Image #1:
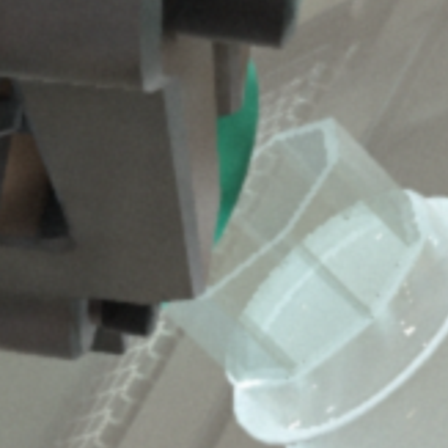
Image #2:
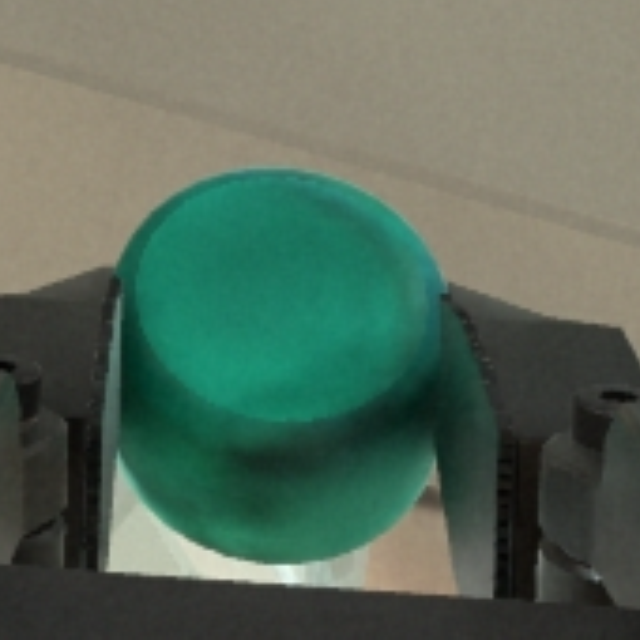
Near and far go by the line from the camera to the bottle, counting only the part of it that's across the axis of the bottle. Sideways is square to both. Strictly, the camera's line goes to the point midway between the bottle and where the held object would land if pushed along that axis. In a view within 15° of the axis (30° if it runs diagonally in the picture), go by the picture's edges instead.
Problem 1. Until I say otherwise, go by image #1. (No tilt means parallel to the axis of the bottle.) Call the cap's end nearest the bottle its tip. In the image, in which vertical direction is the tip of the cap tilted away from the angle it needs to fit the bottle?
Up
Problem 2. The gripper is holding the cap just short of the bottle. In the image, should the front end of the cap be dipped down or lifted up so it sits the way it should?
down
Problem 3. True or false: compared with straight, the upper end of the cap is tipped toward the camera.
True
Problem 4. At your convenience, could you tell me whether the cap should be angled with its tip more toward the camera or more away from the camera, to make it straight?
Toward
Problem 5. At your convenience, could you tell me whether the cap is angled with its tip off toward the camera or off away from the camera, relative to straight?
Away
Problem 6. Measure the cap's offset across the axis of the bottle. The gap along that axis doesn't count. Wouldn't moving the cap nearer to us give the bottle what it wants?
Yes
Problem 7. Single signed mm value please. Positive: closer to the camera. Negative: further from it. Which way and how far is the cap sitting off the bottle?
-1
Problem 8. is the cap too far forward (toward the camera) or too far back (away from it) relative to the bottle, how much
too far back, 1 mm
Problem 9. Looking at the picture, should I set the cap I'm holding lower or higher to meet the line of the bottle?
higher
